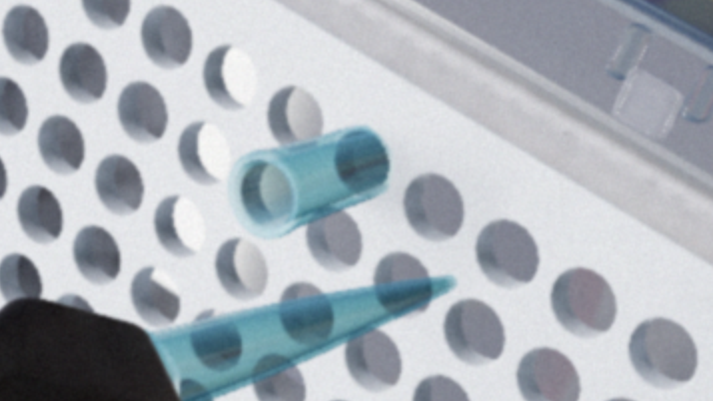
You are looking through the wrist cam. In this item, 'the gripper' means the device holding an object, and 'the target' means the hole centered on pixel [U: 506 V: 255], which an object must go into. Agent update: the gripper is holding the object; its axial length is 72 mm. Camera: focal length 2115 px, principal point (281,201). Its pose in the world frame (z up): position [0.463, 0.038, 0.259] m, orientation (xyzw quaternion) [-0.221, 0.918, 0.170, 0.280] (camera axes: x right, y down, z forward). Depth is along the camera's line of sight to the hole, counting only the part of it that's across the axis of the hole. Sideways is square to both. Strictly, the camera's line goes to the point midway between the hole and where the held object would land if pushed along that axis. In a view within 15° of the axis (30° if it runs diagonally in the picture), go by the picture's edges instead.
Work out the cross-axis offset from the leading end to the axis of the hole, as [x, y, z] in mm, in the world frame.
[3.9, 4.2, 0.0]

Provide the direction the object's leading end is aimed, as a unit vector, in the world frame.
[0.01, 0.08, -1.00]

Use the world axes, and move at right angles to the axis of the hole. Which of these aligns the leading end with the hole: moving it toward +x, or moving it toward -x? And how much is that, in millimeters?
+x, 4 mm

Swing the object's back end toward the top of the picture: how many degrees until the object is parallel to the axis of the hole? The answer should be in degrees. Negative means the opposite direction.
-3

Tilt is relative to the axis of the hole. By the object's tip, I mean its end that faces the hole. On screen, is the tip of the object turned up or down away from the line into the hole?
down

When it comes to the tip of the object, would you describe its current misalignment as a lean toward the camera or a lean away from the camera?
Away

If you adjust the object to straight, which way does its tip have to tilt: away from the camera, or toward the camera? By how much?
Toward the camera, 4 degrees

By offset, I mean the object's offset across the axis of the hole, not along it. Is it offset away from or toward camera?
Toward

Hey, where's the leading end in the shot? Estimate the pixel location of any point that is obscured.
(450,282)

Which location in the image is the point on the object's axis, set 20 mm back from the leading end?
(346,315)

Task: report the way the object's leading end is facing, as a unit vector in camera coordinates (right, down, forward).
[0.56, -0.12, 0.82]

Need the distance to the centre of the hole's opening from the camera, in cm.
23.6 cm

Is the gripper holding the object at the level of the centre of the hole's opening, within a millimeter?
no

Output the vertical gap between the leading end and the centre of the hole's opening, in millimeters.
20 mm

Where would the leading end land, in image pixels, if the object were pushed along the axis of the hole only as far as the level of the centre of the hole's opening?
(548,241)
